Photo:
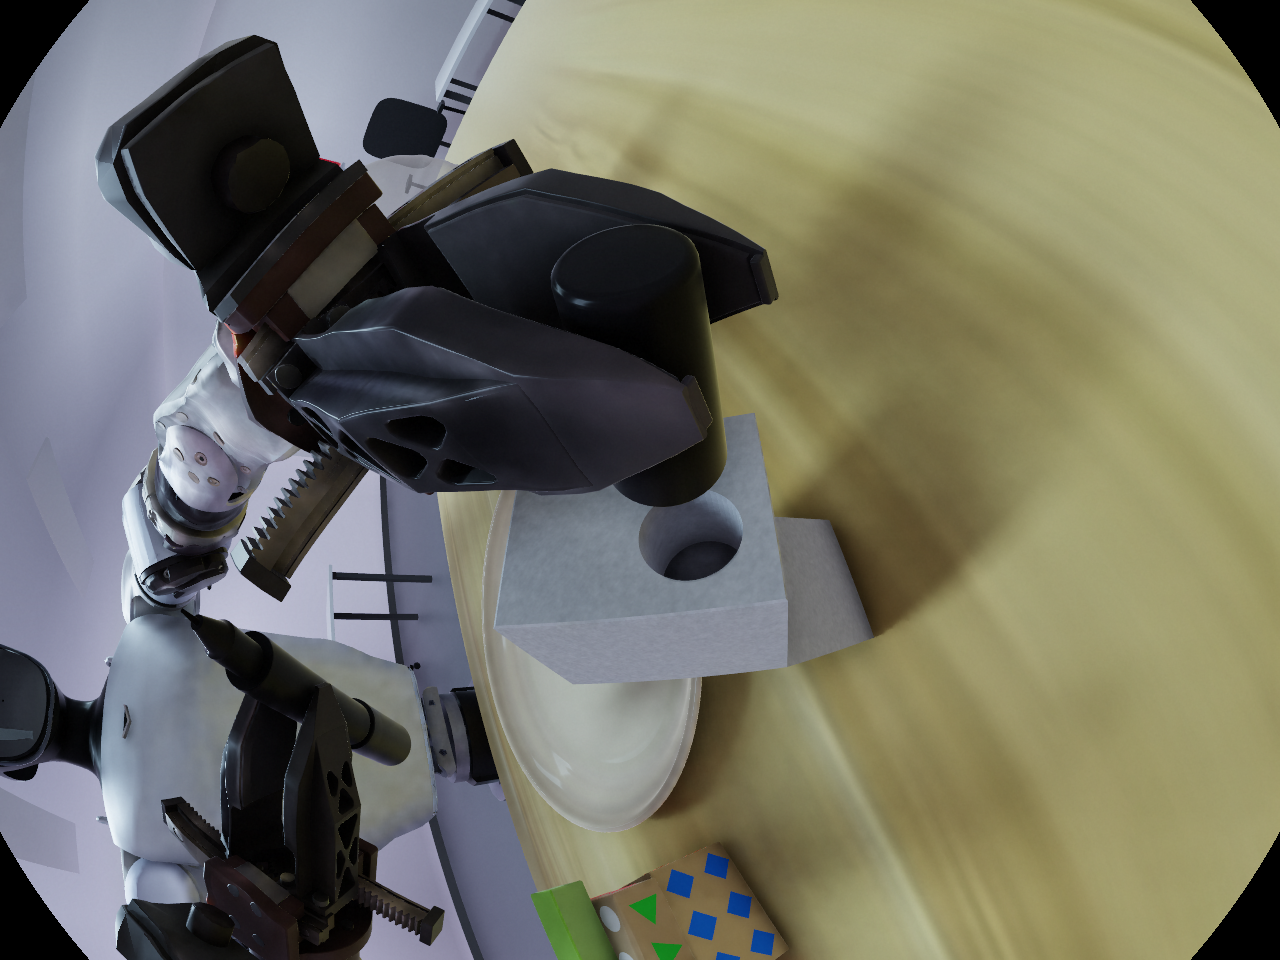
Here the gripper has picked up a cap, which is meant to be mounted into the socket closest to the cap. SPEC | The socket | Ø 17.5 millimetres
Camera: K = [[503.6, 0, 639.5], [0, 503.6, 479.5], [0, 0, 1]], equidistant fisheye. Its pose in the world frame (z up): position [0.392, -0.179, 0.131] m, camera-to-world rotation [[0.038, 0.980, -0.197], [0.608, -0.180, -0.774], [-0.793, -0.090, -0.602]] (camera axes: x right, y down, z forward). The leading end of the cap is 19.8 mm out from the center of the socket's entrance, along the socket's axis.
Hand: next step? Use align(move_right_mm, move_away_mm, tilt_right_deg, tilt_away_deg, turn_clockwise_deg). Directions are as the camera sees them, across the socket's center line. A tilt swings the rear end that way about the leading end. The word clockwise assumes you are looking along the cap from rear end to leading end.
align(-0.4, -0.1, -4, 5, 0)

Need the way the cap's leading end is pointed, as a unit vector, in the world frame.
[0.38, -0.63, -0.68]
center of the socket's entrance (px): (689, 532)
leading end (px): (666, 455)
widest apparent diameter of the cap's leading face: 122 px
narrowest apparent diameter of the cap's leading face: 97 px
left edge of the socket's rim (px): (639, 549)
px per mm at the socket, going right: 6.1
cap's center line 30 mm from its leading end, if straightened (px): (595, 256)
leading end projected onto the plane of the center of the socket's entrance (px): (692, 531)
